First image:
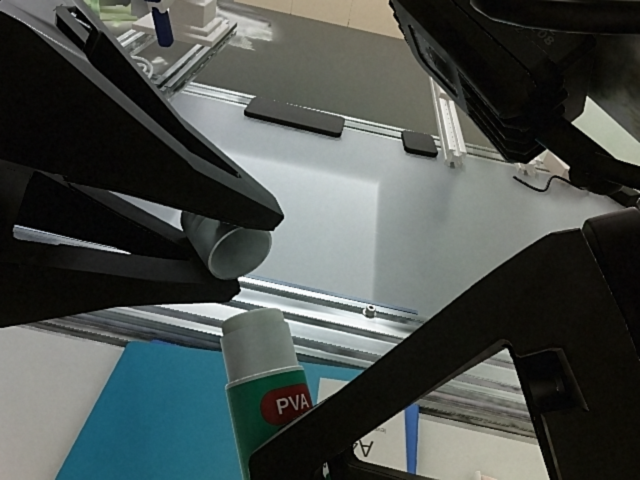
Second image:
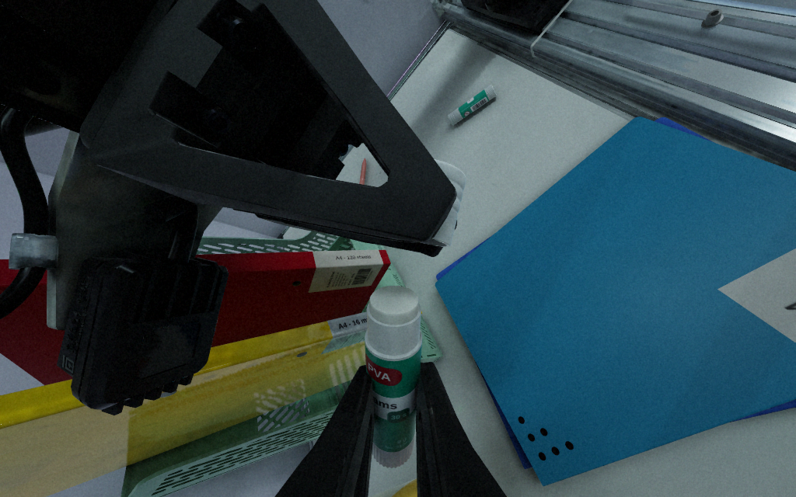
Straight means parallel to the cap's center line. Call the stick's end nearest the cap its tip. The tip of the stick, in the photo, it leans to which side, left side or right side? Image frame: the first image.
right

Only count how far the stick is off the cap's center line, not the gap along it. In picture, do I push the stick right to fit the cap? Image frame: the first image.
Yes

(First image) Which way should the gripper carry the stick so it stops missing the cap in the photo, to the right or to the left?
It should carry it to the right.

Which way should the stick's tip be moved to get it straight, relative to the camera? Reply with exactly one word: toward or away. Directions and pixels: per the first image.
away
